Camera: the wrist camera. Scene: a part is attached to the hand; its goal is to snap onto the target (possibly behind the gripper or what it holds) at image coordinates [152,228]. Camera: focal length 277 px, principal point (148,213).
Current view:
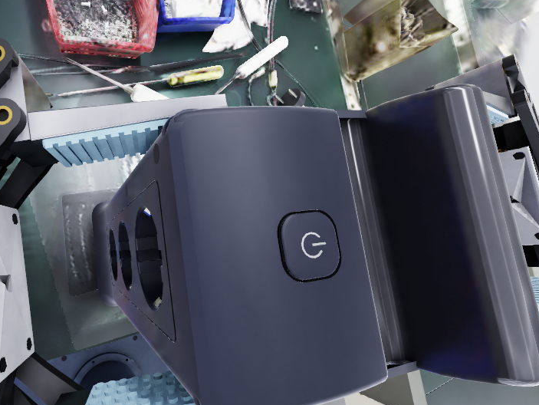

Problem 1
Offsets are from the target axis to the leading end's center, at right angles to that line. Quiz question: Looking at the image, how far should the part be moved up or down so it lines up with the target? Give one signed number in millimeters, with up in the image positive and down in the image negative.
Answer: +19.7 mm

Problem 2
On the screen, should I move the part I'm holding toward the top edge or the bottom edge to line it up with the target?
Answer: top

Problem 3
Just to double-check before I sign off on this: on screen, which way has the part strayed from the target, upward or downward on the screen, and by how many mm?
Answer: Downward, 19.7 mm

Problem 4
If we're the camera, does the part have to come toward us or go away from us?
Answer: away from us

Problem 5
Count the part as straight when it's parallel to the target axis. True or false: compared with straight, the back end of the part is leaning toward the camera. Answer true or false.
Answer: true

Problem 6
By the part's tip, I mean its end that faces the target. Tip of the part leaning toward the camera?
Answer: No
